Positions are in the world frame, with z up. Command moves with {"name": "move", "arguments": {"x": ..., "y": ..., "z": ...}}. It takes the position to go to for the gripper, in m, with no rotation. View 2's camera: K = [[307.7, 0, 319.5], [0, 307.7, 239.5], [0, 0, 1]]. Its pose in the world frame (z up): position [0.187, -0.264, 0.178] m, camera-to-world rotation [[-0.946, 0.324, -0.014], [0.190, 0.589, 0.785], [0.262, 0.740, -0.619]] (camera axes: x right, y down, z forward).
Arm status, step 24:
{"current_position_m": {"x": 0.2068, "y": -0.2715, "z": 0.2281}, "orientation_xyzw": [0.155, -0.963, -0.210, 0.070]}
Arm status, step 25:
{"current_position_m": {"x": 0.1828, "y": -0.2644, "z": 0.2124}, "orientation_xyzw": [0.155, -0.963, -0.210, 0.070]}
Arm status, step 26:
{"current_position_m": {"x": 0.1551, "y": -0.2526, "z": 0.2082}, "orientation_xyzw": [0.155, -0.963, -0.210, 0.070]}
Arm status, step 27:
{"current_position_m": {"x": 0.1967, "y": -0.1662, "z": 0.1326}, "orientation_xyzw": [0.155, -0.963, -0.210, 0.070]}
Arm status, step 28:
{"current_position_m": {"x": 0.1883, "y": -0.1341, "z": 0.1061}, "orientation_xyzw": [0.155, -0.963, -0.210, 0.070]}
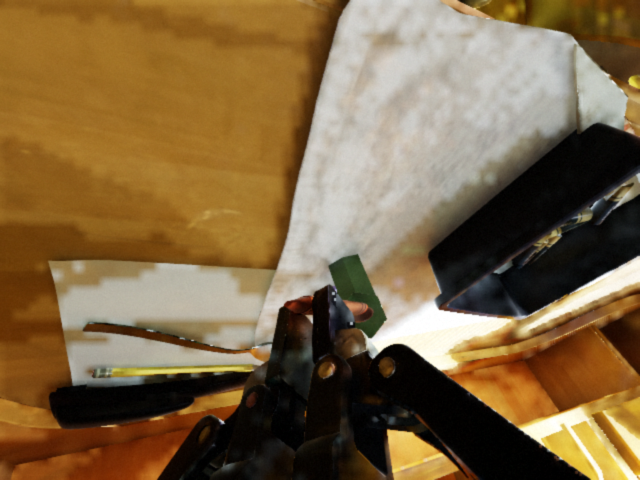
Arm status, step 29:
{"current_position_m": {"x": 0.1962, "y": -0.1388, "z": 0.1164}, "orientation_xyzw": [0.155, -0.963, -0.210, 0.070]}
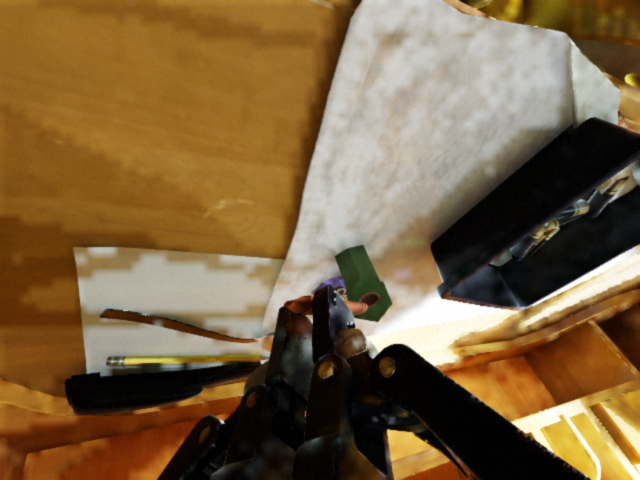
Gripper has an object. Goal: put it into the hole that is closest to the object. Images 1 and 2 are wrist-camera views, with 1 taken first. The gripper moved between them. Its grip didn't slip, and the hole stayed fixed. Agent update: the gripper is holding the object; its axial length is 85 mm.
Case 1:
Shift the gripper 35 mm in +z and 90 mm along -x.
{"name": "move", "arguments": {"x": 0.1062, "y": -0.1388, "z": 0.1514}}
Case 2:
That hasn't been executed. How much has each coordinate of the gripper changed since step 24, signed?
{"x": -0.0106, "y": 0.1327, "z": -0.1117}
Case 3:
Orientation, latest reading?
[0.155, -0.963, -0.210, 0.070]
